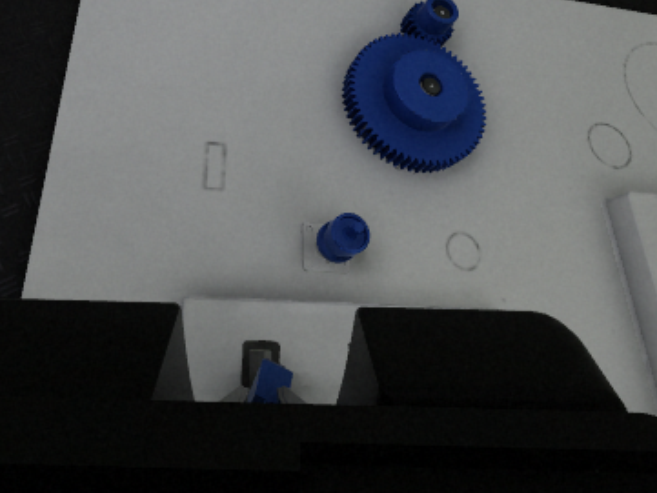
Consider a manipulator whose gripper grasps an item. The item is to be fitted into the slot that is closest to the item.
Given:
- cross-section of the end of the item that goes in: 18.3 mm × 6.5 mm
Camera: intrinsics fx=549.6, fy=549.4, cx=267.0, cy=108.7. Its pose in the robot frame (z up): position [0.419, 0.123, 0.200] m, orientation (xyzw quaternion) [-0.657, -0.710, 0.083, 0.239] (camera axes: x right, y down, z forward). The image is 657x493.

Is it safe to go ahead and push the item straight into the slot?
Not yet. Swing the item's back end 13° right and 14° toward the top of the picture, pivoting on its leading end. Twist it 22° counterclockwise, as seen from its back end. Shift the item 2.2 mm toward the top of the picture. Then guide it straight in.
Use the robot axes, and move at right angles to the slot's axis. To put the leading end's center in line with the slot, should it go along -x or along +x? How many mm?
-x, 2.2 mm
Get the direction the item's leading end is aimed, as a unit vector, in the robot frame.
[-0.24, 0.21, -0.95]
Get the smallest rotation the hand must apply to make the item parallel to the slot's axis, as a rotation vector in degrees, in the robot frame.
[-12, -14, 0]
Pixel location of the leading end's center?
(263, 391)
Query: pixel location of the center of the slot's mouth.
(260, 383)
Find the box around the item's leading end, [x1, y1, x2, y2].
[241, 357, 285, 427]
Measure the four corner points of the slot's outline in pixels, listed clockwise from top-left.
(249, 349), (272, 349), (272, 419), (248, 419)
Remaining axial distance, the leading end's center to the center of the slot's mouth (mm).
Hard to tell when looking along the axis: roughly 0 to 19 mm. A side view would settle it.
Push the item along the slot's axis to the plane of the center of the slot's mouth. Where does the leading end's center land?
(260, 391)
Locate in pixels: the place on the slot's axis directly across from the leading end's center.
(263, 383)
